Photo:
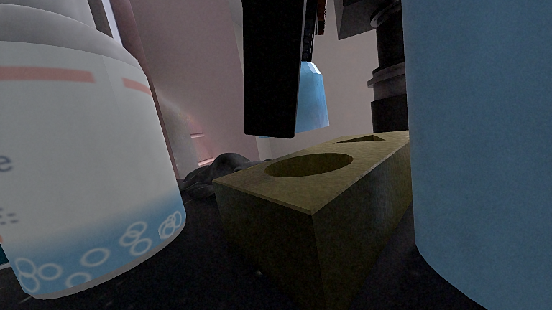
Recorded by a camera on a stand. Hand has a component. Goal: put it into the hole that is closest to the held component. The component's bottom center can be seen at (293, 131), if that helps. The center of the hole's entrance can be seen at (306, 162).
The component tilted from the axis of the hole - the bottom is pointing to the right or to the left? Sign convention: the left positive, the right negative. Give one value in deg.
0
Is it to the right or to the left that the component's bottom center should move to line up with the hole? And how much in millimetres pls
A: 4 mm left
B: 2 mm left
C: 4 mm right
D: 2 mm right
C
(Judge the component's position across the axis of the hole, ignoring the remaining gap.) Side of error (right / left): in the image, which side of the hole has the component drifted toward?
Left
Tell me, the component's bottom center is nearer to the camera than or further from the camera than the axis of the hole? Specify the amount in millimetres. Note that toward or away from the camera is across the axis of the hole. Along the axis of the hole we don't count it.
16 mm further
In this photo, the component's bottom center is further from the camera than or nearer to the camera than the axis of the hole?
further
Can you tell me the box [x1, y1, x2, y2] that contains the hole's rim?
[264, 153, 353, 177]
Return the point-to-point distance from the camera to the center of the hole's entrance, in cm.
8.1 cm
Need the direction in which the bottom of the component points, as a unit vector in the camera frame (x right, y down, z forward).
[0.19, 0.97, 0.16]
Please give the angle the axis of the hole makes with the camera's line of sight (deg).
77
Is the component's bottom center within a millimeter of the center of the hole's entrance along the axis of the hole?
no
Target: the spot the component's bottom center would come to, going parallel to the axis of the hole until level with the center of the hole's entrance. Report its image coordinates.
(297, 157)
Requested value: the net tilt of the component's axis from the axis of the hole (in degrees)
1
